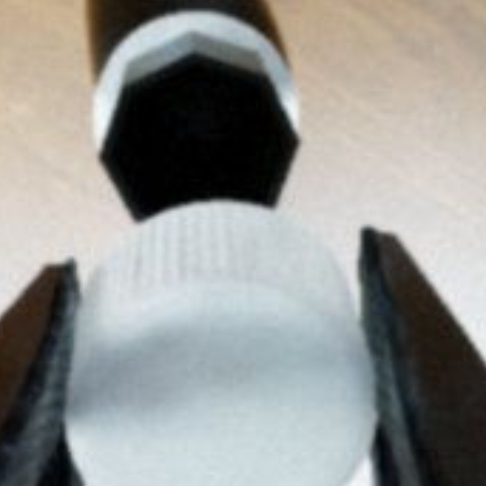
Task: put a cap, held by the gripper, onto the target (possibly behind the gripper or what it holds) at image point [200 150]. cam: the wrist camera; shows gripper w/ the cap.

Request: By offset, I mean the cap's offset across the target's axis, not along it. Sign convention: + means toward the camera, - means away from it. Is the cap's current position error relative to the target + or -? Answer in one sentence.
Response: The error is -.
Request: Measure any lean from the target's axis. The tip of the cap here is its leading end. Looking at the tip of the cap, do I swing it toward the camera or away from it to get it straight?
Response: Away
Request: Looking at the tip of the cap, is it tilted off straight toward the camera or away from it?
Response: Toward
